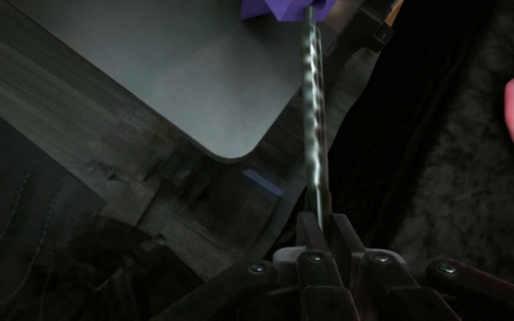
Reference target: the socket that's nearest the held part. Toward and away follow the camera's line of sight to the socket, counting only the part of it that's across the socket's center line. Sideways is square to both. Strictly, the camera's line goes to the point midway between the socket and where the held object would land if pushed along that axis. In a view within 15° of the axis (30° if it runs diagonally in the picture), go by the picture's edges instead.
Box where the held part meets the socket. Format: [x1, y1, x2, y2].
[270, 0, 370, 100]
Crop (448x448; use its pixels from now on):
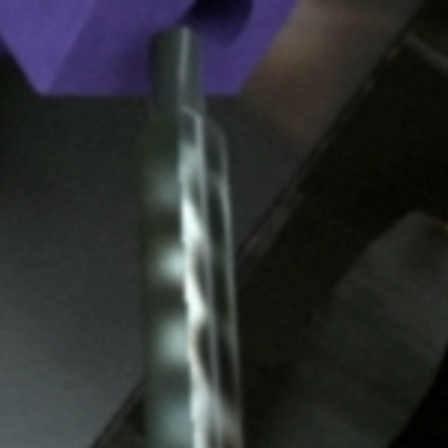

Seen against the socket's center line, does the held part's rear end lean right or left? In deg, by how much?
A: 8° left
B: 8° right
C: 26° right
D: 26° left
D

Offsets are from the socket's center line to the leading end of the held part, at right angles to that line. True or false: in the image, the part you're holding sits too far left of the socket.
True

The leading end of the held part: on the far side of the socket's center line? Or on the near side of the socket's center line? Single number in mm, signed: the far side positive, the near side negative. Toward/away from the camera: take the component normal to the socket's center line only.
-6.5

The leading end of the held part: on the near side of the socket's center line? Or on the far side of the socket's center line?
Near side

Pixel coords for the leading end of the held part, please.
[174, 44]

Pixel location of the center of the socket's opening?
[209, 26]

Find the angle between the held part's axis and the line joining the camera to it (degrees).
53°

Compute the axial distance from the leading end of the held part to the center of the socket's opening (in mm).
3.0 mm

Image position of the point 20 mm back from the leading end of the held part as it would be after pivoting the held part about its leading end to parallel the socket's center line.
[263, 171]

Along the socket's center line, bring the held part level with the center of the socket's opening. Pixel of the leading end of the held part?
[161, 25]
